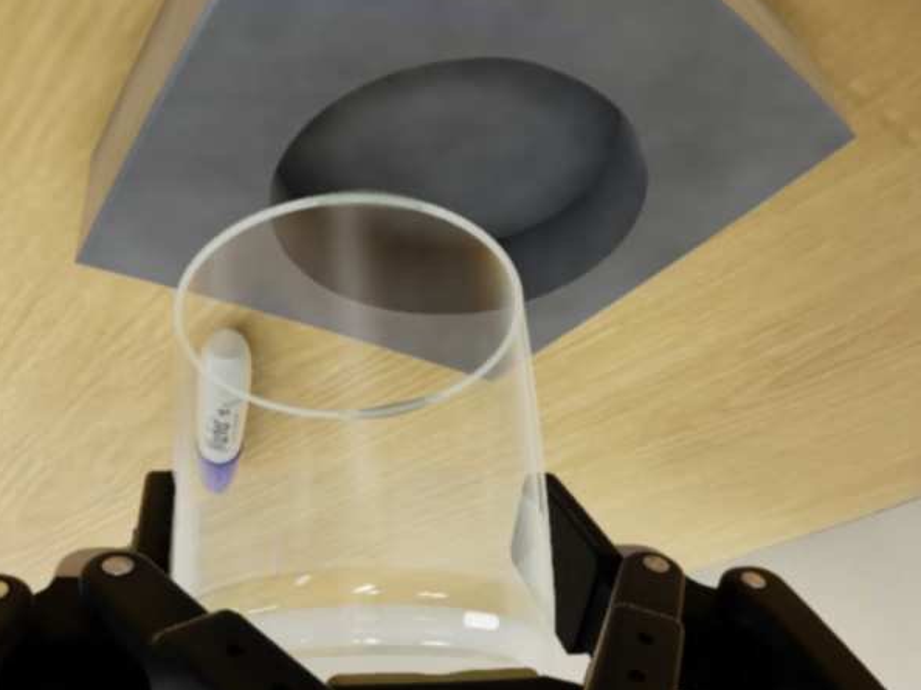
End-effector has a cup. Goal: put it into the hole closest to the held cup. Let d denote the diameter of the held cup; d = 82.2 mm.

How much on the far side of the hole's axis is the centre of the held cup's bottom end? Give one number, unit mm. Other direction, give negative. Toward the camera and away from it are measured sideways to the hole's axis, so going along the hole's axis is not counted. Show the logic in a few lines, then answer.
Leading end at (350, 318), hole at (464, 209)
Gap along the axis ≈ 13.7 mm
Pushed straight in, it lands at (347, 271)
Its miss has a component of 49.8 px away from the camera
Scale that way ≈ 2.64 px/mm
Offset = 49.8 / 2.64 = 18.9 mm
Final answer: 18.9

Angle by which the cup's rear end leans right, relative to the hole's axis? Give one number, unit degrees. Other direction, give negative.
1

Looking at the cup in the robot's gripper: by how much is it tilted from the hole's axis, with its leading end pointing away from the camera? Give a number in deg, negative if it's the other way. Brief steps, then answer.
If it were straight, the cup would be seen about 57° from end-on
It's seen about 51° from end-on
Its rear end leans 57 - 51 = 6° towards the camera, so its leading end points away from the camera
Final answer: 6

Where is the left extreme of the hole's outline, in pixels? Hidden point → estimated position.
(273, 230)

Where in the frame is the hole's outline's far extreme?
(466, 314)

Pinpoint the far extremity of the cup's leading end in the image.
(369, 410)

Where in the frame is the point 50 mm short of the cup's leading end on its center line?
(361, 513)

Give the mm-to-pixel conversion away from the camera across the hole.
2.9

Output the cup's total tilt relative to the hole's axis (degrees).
6 degrees
